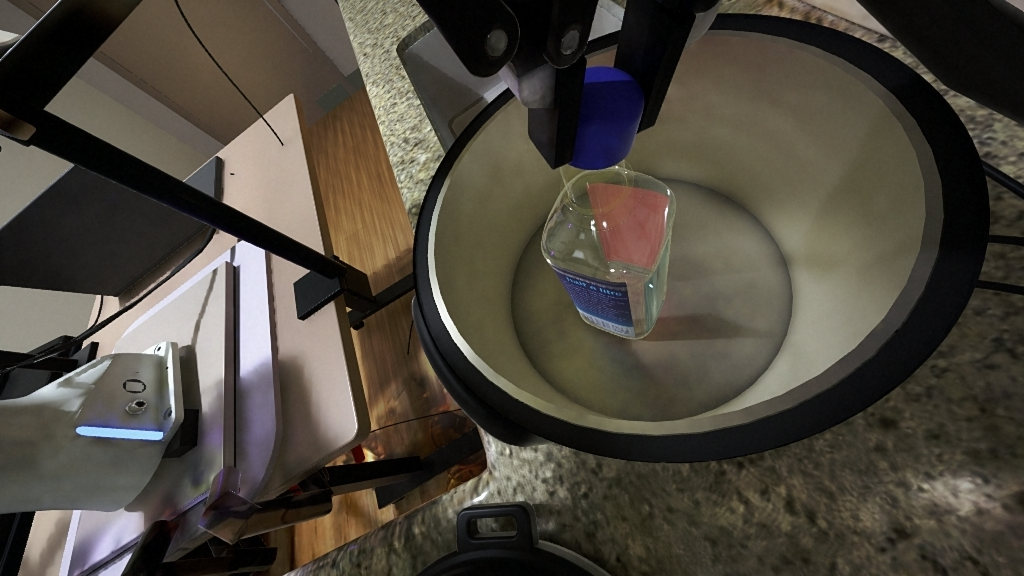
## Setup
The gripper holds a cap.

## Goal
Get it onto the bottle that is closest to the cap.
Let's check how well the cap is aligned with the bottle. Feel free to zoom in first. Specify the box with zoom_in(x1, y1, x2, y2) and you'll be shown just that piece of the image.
zoom_in(490, 60, 650, 220)
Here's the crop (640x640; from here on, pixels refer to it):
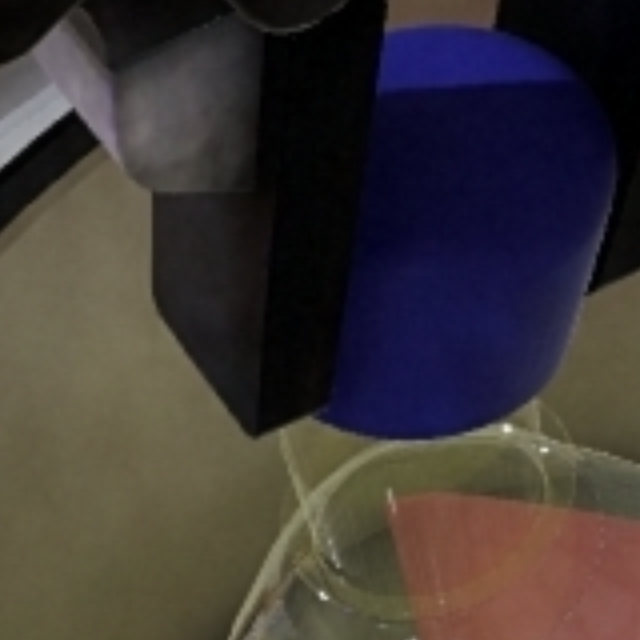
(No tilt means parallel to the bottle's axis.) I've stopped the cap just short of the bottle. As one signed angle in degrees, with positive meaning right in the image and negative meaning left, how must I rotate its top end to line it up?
-16°
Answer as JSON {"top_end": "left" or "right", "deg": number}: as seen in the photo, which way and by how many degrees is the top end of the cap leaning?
{"top_end": "right", "deg": 16}
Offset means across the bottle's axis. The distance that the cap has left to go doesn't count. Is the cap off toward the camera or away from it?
away
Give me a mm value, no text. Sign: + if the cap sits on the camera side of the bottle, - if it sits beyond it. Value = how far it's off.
-3.8
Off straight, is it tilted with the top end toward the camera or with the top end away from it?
Top toward
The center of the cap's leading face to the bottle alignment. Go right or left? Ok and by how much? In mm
Left, 2.0 mm
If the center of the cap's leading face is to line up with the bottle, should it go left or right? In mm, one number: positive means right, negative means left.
-2.0
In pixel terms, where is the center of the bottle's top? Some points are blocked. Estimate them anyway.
(402, 402)
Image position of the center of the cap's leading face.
(406, 315)
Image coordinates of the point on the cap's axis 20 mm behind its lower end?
(439, 125)
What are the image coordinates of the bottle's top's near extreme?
(423, 500)
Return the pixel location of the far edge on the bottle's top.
(383, 311)
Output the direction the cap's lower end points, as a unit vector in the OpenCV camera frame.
[0.09, 0.37, 0.92]
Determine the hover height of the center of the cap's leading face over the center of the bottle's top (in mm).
7.0 mm
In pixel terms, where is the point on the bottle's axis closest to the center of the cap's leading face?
(390, 350)
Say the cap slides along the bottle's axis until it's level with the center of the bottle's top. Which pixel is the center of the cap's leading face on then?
(416, 368)
